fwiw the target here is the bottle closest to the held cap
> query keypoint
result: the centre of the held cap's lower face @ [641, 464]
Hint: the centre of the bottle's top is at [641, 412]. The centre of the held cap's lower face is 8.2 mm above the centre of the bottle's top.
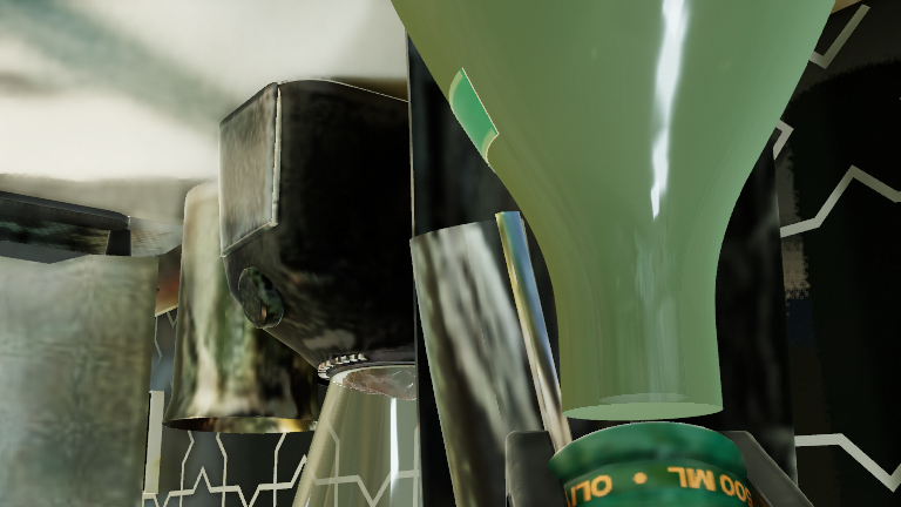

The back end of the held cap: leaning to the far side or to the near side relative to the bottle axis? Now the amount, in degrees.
22 deg to the near side
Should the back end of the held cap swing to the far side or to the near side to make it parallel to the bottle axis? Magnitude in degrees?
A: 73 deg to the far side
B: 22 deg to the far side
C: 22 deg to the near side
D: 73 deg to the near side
B
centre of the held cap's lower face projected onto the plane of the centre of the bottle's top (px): [638, 412]
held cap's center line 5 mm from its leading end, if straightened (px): [643, 497]
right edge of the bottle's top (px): [723, 409]
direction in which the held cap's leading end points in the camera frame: [-0.01, -0.79, 0.62]
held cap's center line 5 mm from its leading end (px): [645, 494]
